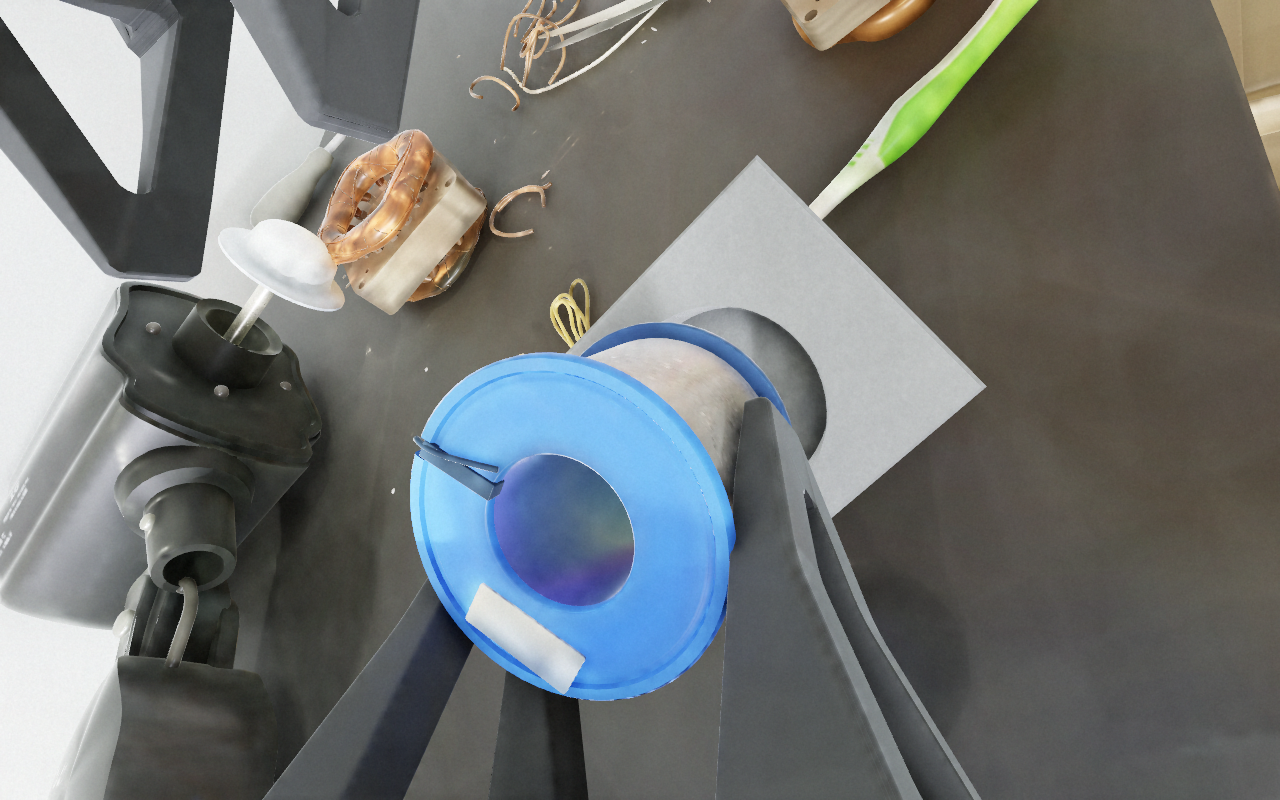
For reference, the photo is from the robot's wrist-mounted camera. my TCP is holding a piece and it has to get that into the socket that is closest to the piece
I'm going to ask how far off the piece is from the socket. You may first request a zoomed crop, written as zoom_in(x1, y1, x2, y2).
zoom_in(380, 200, 900, 720)
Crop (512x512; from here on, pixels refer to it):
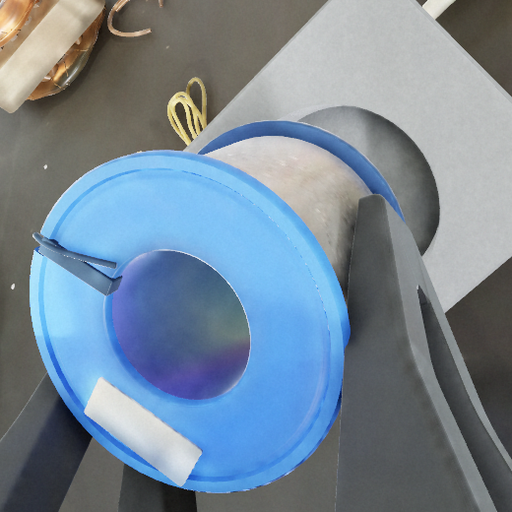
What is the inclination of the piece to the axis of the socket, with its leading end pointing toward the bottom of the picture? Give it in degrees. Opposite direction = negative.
-7
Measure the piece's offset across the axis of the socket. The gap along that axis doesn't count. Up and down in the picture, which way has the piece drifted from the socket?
Down
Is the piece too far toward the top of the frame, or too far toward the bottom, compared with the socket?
Too far toward the bottom
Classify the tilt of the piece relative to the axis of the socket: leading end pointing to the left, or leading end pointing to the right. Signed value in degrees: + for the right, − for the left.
9
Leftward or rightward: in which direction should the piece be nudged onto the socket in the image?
Rightward
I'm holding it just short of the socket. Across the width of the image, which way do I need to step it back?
To the right.
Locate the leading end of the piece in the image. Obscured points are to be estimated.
(283, 246)
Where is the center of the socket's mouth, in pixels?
(331, 210)
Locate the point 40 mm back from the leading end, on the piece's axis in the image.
(178, 326)
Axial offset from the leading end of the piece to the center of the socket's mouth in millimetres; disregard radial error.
Unclear from nearly end-on: about 35 to 53 mm. A look from the side would help.
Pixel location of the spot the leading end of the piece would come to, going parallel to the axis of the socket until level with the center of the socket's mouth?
(319, 219)
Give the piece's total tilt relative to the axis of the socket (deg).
11°
